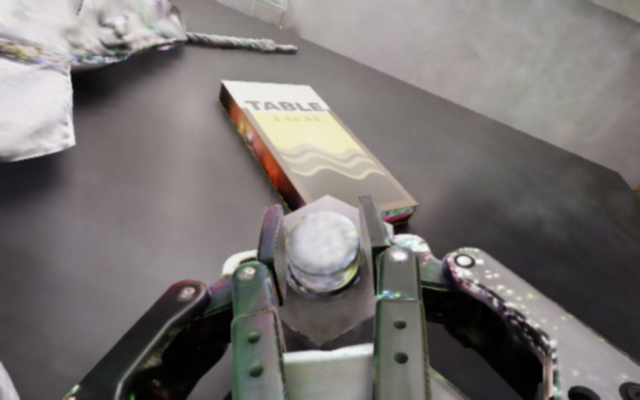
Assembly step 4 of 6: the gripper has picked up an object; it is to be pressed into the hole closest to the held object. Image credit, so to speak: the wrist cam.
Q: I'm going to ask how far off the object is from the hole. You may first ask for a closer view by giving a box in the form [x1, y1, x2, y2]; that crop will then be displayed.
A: [200, 140, 380, 320]
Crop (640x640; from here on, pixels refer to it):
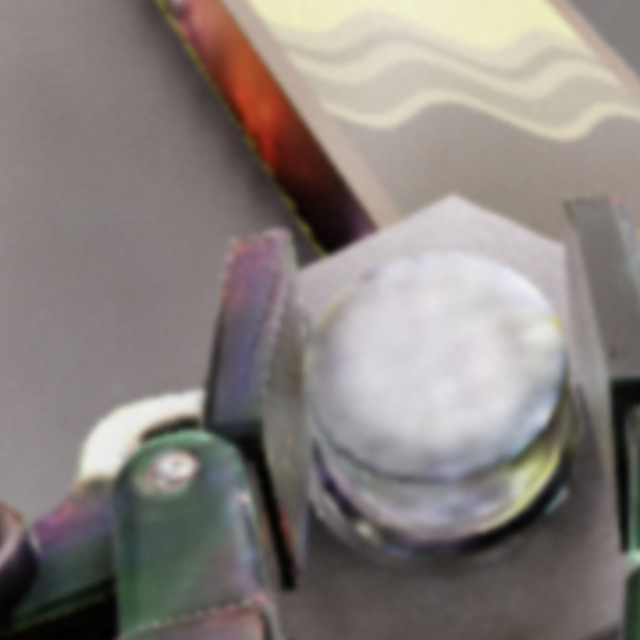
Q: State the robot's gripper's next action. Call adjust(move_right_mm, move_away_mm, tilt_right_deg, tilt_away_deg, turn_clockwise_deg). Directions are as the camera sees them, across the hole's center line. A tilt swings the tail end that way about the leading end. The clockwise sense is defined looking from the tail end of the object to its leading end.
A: adjust(-0.7, 2.1, -2, -3, 0)
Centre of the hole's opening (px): (439, 432)
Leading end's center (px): (446, 436)
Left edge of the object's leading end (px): (315, 470)
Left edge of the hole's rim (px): (300, 471)
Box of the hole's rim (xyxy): [299, 306, 582, 572]
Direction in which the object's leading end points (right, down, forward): [0.10, 0.60, 0.79]
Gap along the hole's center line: 0.0029 m
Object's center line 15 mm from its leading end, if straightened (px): (430, 380)
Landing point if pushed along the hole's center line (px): (448, 445)
